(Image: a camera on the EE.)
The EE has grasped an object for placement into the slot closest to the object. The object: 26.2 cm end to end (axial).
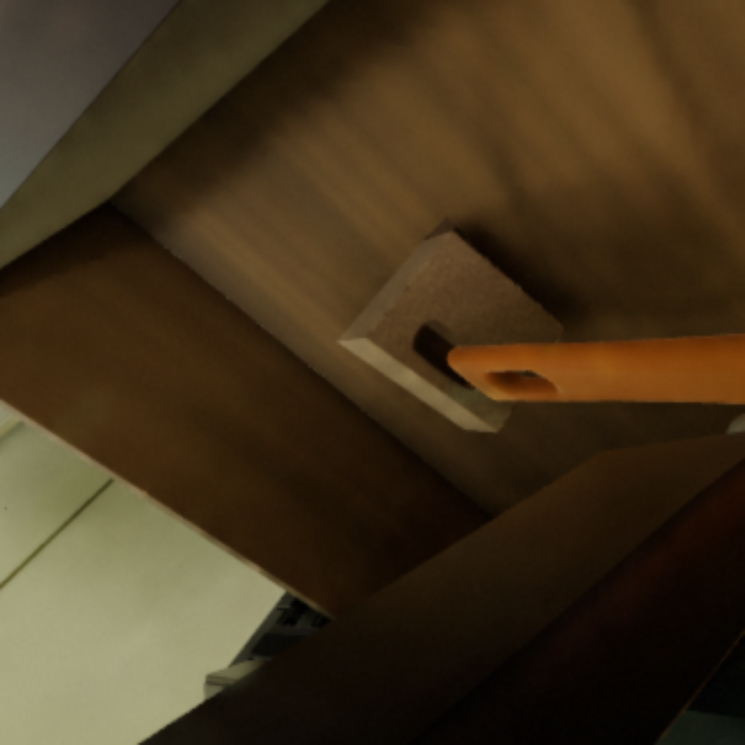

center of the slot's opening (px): (452, 356)
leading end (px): (474, 374)
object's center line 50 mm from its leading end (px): (575, 375)
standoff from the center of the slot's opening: 26.4 mm
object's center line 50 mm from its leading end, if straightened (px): (564, 372)
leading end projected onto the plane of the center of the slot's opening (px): (437, 375)
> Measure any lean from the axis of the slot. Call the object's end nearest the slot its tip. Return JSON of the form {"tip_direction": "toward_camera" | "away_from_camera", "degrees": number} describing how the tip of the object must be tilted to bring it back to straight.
{"tip_direction": "away_from_camera", "degrees": 4}
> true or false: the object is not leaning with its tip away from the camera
true
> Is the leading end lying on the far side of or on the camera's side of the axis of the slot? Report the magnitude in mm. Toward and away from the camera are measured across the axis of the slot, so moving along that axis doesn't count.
camera's side, 5.0 mm
